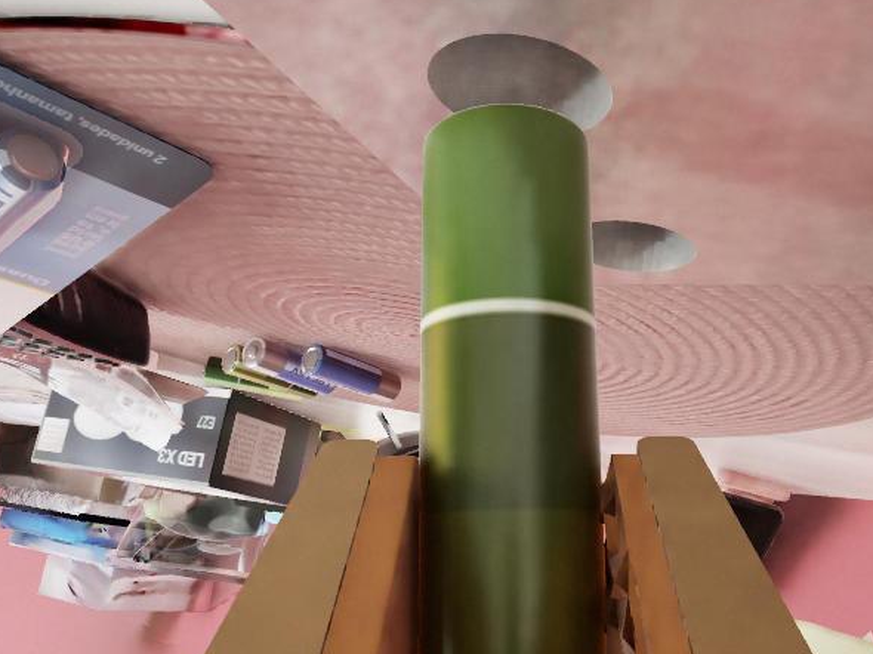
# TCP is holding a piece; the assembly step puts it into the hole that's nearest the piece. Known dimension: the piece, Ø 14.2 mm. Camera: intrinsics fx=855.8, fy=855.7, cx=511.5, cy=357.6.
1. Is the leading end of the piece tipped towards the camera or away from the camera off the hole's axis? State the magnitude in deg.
away, 1°

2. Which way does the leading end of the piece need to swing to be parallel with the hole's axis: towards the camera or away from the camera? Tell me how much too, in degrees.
towards, 1°

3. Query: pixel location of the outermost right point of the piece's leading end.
(580, 130)

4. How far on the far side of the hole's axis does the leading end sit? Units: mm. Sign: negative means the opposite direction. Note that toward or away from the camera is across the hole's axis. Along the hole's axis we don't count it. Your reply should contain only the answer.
0.1

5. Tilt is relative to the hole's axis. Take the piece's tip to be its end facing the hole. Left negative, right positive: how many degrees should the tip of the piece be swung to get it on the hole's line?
9°

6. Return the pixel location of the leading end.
(505, 128)

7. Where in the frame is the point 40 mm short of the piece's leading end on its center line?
(512, 609)

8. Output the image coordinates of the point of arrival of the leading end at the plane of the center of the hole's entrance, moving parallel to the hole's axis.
(511, 90)

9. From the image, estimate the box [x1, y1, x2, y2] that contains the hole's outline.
[427, 33, 611, 138]

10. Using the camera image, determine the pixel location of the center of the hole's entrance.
(519, 91)

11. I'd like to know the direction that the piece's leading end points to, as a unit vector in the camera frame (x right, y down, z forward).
[-0.01, -0.97, 0.24]

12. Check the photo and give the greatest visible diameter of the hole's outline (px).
187 px

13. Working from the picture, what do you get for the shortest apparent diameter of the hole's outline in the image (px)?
100 px

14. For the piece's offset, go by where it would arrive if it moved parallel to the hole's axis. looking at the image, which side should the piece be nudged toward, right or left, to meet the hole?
right
